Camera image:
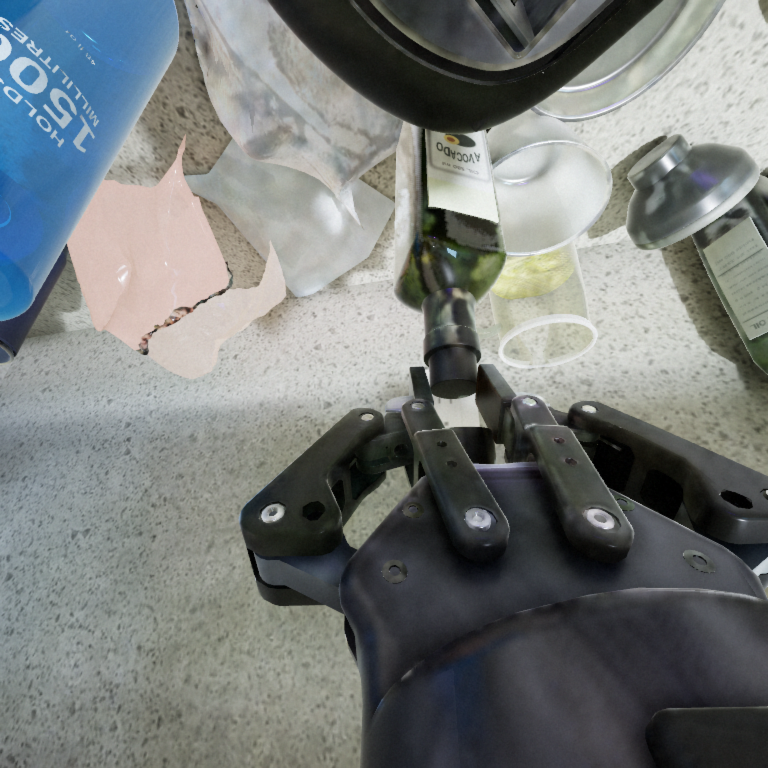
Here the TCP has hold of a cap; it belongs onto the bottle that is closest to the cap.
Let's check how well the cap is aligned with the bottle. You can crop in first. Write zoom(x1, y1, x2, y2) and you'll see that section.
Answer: zoom(380, 350, 540, 510)
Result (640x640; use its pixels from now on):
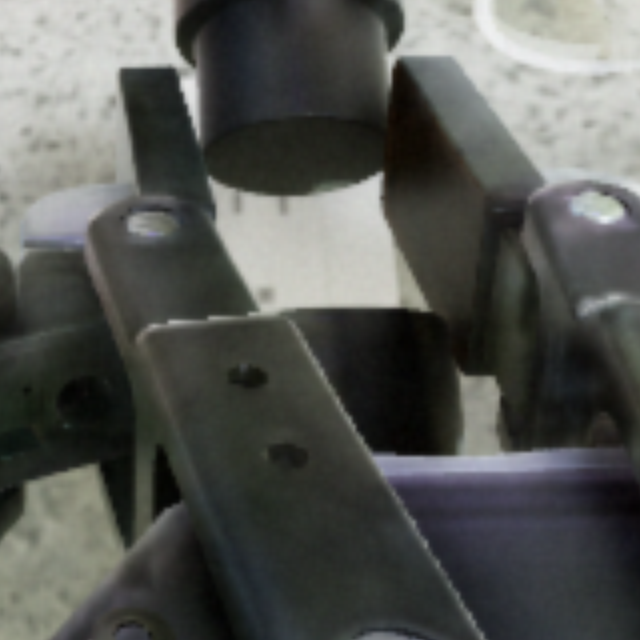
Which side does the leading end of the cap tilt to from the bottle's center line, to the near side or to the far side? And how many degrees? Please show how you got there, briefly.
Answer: If it were straight, the cap would be seen about 72° from end-on
It's seen about 81° from end-on
Its back end leans 81 - 72 = 9° to the far side, so its leading end points to the near side
So: 9 degrees to the near side
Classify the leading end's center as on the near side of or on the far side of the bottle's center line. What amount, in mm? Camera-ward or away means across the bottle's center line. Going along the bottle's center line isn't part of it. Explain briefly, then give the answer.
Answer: Leading end at (311, 328), bottle at (296, 160)
Gap along the axis ≈ 26.1 mm
Pushed straight on, it lands at (296, 118)
Its miss has a component of 41.8 px to the near side
Scale that way ≈ 3.48 px/mm
Offset = 41.8 / 3.48 = 12.0 mm
So: 12.0 mm to the near side
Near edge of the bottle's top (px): (293, 116)
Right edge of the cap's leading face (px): (450, 320)
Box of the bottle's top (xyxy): [198, 116, 396, 198]
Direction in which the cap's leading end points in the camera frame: [-0.02, -0.96, 0.29]
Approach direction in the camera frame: [0.02, -0.90, 0.43]
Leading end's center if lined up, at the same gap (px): (310, 359)
